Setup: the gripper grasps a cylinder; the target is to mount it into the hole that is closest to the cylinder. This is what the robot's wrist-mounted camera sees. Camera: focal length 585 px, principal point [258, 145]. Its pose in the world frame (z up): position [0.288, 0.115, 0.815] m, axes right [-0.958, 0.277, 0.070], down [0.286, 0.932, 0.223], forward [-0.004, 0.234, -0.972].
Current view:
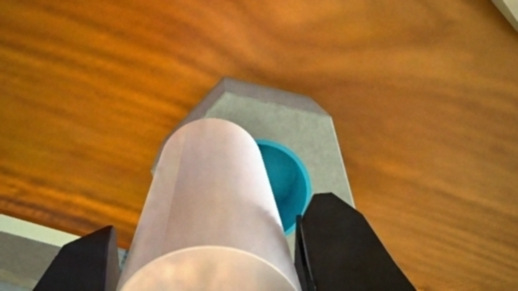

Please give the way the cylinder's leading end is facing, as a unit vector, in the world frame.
[0.00, -0.02, -1.00]
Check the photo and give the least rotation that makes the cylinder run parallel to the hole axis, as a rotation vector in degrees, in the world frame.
[1, 0, 0]
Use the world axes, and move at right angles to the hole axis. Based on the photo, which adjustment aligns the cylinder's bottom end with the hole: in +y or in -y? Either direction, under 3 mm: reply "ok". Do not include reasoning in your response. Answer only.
+y
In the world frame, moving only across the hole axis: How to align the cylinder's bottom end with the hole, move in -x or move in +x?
-x
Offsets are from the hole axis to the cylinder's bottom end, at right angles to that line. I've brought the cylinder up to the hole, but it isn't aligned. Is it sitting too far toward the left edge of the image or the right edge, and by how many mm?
The left edge, 13 mm
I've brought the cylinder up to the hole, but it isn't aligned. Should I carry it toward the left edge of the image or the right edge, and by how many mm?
The right edge, 13 mm
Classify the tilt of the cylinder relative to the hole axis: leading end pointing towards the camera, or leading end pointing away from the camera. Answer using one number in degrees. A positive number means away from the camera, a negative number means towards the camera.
-1.3
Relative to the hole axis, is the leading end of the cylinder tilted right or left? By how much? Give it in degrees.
0.1 deg left
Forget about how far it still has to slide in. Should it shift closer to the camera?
No
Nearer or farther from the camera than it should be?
nearer
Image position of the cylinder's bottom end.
[211, 168]
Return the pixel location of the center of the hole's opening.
[256, 193]
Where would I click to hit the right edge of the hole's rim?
[306, 187]
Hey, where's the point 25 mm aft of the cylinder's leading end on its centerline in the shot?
[211, 196]
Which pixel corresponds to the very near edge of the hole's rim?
[251, 144]
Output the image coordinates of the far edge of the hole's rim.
[261, 240]
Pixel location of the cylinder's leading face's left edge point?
[159, 173]
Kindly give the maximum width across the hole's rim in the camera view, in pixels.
102
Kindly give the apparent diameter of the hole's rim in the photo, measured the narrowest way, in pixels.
96
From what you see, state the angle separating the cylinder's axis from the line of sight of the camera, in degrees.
16.4
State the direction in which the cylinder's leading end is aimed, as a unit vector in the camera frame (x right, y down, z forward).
[-0.07, -0.25, 0.97]
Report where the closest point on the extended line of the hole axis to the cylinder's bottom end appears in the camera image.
[261, 216]
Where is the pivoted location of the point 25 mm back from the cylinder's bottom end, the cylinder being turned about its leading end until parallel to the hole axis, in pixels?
[210, 194]
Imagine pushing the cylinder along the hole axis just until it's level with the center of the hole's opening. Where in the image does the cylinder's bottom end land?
[212, 150]
